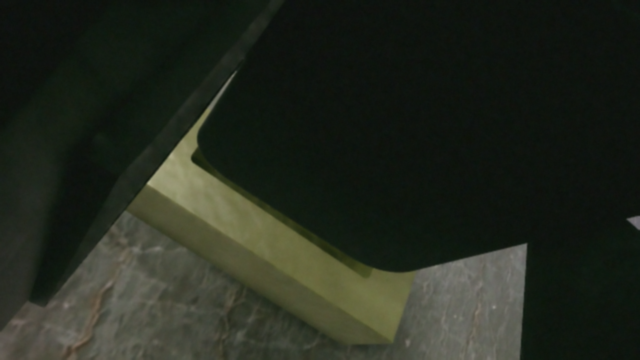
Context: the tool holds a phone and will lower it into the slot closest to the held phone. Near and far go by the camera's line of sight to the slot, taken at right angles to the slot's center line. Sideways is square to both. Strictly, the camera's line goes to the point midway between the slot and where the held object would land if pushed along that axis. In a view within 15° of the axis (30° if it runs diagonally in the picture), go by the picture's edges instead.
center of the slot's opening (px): [292, 205]
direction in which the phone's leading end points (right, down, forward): [-0.47, 0.31, 0.83]
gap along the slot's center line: 21.5 mm
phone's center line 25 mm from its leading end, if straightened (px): [337, 182]
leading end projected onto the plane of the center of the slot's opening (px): [270, 220]
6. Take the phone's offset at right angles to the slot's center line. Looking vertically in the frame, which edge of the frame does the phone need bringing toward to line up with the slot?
The top edge
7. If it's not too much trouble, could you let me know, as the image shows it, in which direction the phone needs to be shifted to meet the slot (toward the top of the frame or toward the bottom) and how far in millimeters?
Toward the top of the frame, 0.7 mm
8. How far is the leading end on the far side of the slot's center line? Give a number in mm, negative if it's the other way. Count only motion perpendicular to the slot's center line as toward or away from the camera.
-10.8
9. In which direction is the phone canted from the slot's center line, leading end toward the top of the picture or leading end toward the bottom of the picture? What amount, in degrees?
down, 1°
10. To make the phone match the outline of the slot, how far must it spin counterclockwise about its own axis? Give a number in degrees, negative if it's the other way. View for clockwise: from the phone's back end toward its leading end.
-2
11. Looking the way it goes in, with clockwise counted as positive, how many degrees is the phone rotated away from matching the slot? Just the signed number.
-2
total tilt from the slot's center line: 1°
